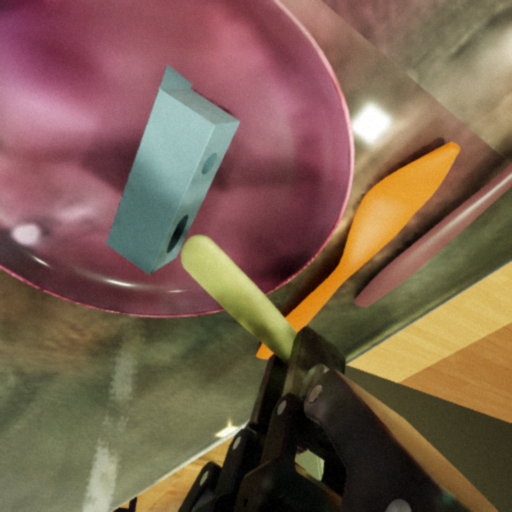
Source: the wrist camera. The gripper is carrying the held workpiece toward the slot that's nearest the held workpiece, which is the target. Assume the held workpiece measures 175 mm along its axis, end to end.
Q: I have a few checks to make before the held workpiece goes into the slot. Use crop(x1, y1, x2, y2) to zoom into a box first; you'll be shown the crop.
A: crop(140, 180, 350, 390)
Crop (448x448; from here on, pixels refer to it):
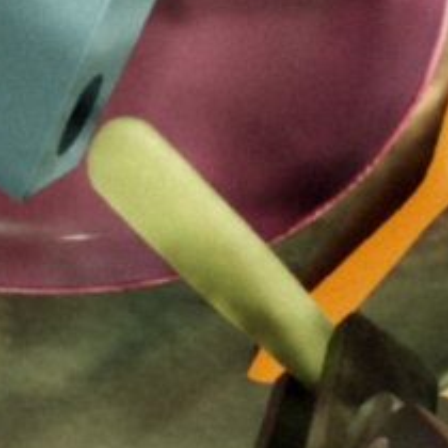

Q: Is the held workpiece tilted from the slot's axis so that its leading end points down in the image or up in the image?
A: Up

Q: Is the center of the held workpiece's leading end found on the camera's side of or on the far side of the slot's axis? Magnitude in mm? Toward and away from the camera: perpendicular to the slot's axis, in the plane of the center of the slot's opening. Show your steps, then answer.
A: Leading end at [97, 132], slot at [79, 115]
Gap along the axis ≈ 4.5 mm
Pushed straight in, it lands at [80, 120]
Its miss has a component of 2.9 px away from the camera
Scale that way ≈ 1.49 px/mm
Offset = 2.9 / 1.49 = 1.9 mm
Answer: 1.9 mm to the far side

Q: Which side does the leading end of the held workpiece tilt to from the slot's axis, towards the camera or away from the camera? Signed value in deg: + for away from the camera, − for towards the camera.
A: 2

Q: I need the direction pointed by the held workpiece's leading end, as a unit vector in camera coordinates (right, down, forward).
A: [-0.70, -0.69, 0.16]

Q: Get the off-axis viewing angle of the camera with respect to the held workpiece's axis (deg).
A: 72

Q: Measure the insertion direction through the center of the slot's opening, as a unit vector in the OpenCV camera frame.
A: [-0.81, -0.57, 0.11]
